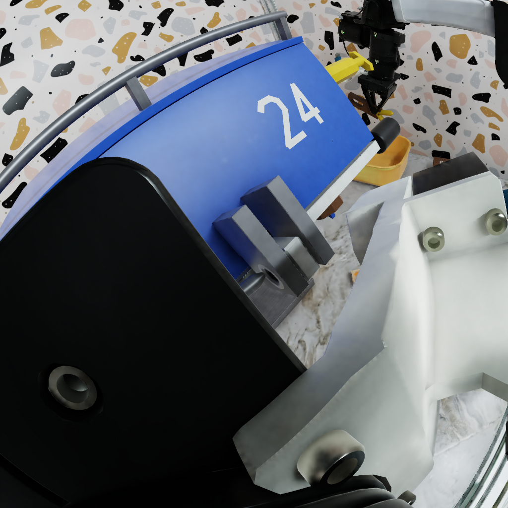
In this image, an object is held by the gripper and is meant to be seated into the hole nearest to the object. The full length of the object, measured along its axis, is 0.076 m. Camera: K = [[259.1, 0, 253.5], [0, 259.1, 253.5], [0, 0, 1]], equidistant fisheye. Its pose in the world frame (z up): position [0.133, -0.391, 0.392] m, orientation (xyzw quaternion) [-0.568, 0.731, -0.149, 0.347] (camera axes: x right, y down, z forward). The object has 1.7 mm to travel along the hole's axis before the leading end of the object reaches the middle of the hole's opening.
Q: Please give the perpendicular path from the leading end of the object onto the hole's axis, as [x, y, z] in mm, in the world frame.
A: [-1.0, -0.7, -3.5]
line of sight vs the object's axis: 81 degrees
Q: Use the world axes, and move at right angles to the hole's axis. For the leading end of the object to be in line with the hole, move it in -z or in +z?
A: -z
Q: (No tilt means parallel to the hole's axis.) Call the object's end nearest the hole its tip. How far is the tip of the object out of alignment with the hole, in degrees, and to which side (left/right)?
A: 7 degrees, right
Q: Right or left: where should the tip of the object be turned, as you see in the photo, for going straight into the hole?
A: left
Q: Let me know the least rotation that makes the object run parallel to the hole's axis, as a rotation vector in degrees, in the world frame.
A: [0, 0, 8]
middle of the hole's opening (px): (270, 276)
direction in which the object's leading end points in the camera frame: [0.77, -0.62, 0.17]
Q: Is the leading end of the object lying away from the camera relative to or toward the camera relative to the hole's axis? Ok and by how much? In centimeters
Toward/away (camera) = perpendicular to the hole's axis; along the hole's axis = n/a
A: toward, 0.2 cm
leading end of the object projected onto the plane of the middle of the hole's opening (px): (266, 271)
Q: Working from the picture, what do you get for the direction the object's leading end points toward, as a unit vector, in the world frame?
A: [0.48, -0.88, 0.00]
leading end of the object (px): (264, 274)
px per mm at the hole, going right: 2.2
